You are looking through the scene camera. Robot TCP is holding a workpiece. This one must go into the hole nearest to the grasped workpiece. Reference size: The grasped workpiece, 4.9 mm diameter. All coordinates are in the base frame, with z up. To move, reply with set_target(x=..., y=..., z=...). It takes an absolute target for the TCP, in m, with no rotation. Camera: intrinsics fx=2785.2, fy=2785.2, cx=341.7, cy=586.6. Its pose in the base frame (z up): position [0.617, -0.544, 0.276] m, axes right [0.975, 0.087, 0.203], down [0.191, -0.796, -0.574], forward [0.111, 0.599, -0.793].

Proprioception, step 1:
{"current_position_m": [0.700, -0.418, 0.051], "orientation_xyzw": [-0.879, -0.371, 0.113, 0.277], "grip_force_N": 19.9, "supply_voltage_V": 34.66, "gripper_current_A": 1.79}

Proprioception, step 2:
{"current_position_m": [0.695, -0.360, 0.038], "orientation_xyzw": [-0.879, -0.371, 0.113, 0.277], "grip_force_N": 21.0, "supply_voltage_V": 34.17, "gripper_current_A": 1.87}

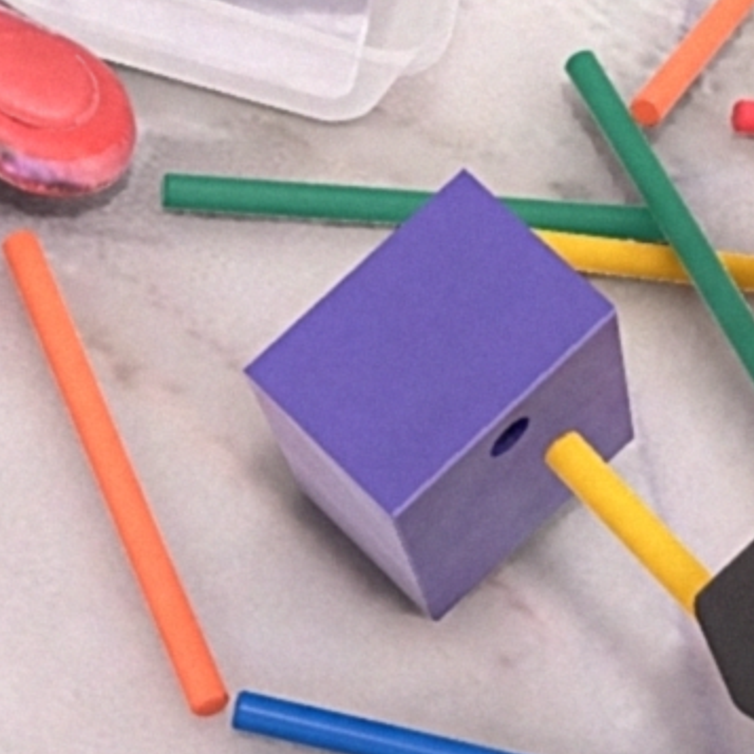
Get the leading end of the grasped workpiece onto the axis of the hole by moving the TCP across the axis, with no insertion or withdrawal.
set_target(x=0.693, y=-0.362, z=0.037)
